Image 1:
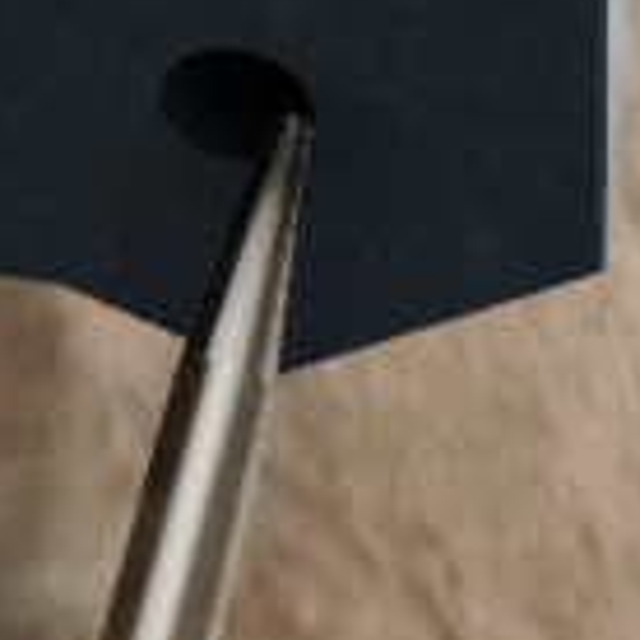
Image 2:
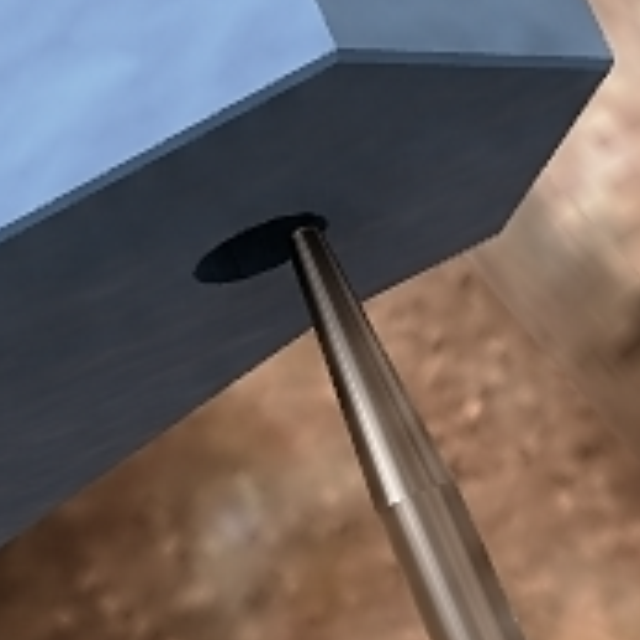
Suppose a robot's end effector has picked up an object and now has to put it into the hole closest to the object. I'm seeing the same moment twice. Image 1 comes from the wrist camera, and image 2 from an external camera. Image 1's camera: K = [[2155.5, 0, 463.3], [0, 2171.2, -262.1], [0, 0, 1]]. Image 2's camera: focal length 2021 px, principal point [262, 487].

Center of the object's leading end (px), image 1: [290, 123]
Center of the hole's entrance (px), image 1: [236, 107]
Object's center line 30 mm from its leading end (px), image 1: [186, 536]
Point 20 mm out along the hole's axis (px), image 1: [166, 358]
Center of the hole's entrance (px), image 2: [260, 249]
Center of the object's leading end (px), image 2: [300, 231]
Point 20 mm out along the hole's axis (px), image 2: [367, 504]
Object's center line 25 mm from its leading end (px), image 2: [442, 556]
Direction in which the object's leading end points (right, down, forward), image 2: [-0.38, -0.90, 0.20]
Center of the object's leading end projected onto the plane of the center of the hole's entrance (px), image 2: [297, 223]
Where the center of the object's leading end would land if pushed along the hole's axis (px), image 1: [291, 117]
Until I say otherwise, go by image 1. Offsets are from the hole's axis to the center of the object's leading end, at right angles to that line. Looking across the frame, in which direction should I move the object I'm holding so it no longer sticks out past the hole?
To the left.
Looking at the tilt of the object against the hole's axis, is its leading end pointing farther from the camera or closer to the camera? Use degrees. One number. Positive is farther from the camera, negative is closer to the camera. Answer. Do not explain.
-1
